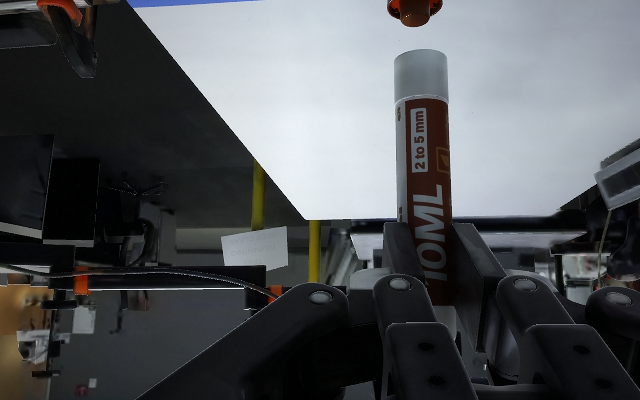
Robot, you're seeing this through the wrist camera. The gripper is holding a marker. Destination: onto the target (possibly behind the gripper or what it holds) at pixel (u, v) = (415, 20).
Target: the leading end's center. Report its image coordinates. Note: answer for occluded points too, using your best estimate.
(420, 60)
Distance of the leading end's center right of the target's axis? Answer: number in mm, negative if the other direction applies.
1.1
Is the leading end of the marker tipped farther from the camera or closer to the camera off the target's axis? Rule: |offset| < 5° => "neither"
neither
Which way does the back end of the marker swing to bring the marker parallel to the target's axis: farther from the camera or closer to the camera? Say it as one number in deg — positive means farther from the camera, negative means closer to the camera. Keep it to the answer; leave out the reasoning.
-1
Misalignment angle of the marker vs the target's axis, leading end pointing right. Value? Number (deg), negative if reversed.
1
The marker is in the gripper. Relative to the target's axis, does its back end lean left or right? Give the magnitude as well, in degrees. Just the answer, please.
1° left
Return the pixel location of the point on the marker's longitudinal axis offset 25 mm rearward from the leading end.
(422, 131)
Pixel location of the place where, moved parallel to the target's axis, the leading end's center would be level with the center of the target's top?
(418, 21)
